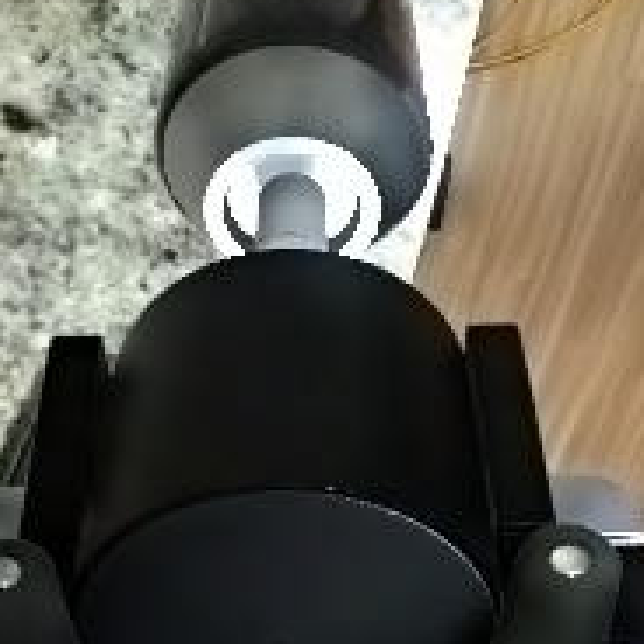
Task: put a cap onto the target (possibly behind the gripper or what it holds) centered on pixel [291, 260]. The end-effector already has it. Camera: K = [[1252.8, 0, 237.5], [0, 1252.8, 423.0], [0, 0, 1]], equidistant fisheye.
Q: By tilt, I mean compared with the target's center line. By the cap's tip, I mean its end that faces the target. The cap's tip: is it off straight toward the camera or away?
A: Away, by 5.7°.
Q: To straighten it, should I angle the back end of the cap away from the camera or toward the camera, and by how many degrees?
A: Away from the camera, 5.7 degrees
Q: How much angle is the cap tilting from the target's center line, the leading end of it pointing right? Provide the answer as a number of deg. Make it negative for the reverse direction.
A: 0.4
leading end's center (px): (292, 400)
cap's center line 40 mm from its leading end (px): (285, 607)
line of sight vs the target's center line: 37.5°
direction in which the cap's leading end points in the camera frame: [0.05, -0.63, 0.77]
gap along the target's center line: 32.2 mm
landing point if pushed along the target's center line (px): (294, 263)
